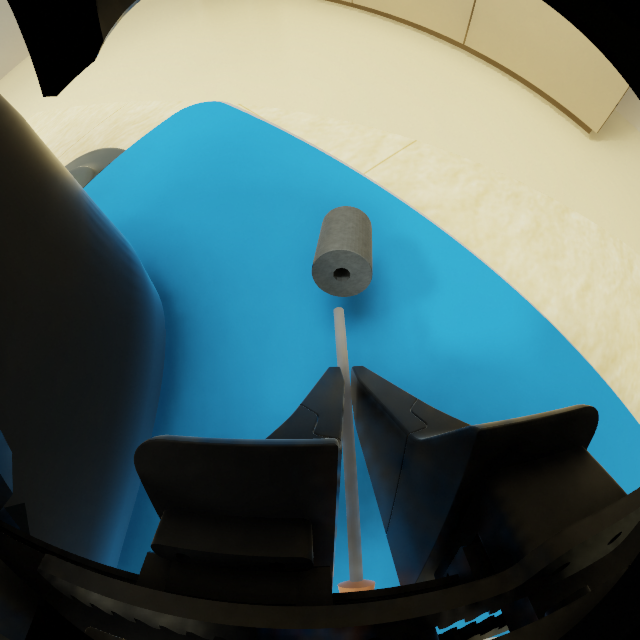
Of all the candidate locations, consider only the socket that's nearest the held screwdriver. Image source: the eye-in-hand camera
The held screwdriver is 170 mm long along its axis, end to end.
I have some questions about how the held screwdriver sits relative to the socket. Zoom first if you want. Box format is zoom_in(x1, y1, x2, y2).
zoom_in(270, 230, 420, 380)
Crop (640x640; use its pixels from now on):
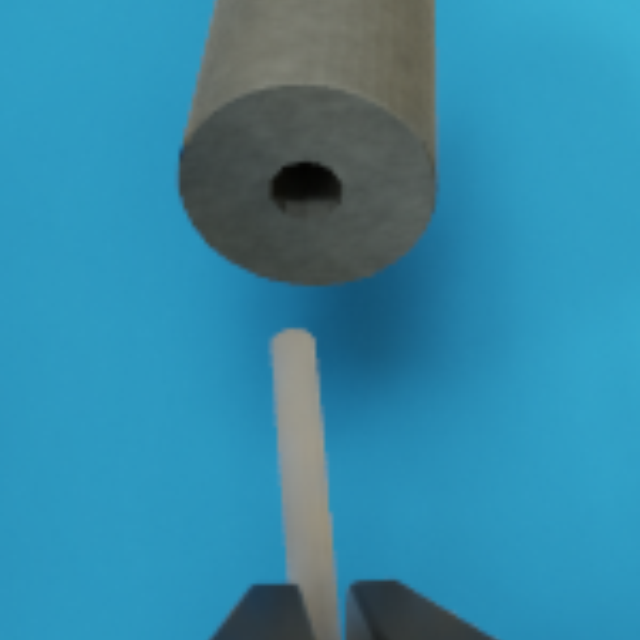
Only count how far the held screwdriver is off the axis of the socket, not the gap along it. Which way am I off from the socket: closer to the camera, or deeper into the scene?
Deeper into the scene.
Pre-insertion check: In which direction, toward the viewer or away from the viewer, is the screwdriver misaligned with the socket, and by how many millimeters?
Away from the viewer, 4 mm
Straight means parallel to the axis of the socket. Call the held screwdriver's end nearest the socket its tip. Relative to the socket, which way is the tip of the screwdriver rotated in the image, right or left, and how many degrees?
Left, 9.2 degrees
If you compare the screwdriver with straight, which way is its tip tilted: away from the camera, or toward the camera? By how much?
Toward the camera, 10.0 degrees
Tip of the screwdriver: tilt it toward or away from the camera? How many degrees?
Away, 10.0°
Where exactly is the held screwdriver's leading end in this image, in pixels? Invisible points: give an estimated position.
x=292, y=338
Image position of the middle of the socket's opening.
x=306, y=191
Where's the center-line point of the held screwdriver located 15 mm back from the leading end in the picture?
x=303, y=473
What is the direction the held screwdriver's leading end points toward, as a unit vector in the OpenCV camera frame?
[-0.04, -0.84, 0.54]
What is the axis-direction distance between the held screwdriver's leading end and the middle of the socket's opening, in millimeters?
18
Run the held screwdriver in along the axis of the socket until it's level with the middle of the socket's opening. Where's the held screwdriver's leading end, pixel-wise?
x=305, y=222
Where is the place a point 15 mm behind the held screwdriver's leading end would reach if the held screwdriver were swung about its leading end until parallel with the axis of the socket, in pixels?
x=278, y=455
